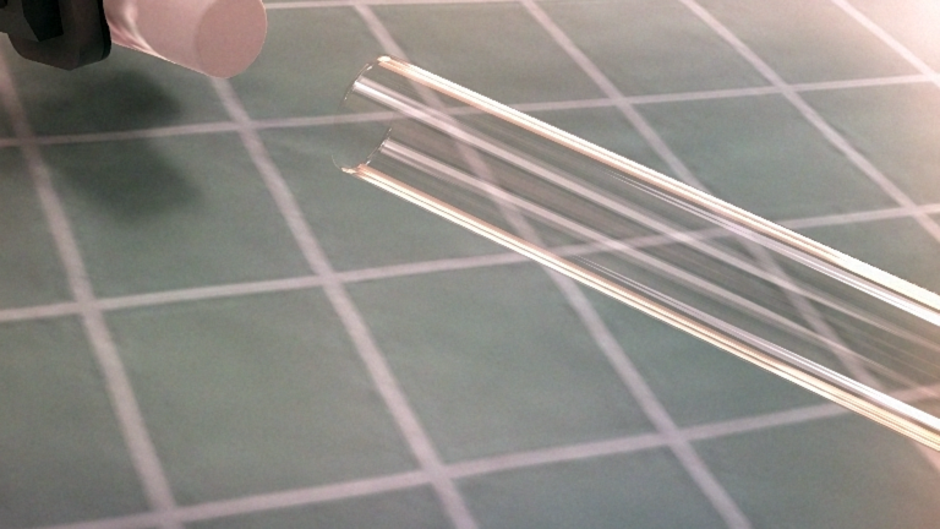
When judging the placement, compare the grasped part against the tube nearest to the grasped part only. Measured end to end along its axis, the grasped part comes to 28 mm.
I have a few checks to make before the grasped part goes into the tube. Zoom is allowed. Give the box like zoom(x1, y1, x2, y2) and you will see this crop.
zoom(0, 0, 510, 510)
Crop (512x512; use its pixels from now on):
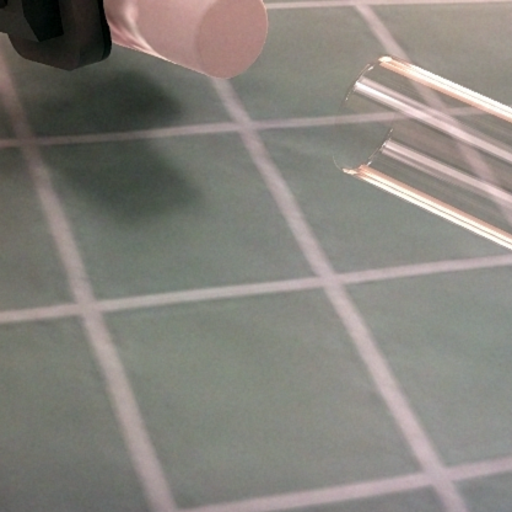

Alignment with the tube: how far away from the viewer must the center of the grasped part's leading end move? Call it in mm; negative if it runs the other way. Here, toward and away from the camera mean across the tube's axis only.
-4

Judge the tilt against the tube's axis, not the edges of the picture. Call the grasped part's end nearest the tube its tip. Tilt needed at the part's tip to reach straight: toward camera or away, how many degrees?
Away, 14°

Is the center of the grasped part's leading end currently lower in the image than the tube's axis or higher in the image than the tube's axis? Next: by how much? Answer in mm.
higher, 3 mm

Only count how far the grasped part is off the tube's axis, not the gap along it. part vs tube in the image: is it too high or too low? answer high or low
high

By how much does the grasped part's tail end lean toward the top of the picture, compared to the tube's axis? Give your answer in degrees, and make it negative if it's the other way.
0

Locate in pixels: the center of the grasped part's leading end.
(233, 34)

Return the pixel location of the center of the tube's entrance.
(367, 113)

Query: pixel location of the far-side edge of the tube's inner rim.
(390, 123)

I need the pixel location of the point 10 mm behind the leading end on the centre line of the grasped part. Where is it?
(195, 17)

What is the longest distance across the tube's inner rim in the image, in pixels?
116 px

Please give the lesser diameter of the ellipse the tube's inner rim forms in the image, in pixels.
52 px

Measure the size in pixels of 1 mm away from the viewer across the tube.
2.9

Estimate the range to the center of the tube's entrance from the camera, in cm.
27.0 cm

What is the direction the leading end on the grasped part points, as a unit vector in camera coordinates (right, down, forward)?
[0.73, 0.37, -0.58]

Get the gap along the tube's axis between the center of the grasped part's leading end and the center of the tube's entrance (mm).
31 mm

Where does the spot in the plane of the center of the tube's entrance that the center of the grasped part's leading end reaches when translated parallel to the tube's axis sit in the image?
(385, 102)

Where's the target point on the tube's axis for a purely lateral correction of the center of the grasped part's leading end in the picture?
(214, 43)
